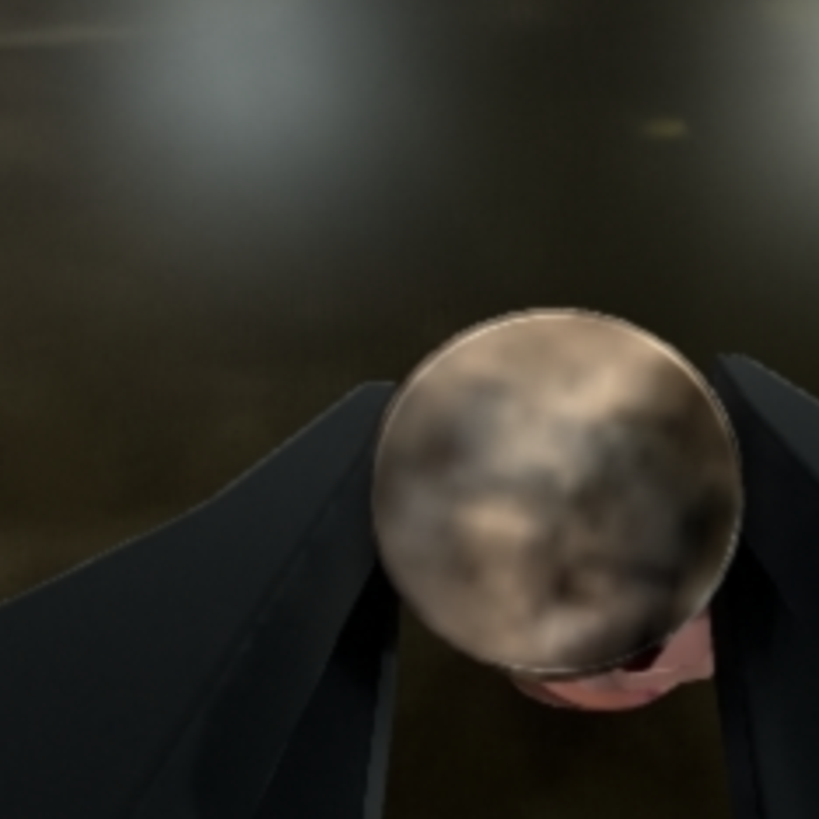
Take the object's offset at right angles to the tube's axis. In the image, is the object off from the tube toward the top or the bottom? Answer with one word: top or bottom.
top
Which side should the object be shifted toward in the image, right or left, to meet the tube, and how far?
Right, 10.1 mm
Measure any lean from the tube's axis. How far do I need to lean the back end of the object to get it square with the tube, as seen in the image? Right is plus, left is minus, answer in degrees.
5°
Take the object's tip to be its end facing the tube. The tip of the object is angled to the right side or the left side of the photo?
It is angled to the right side.
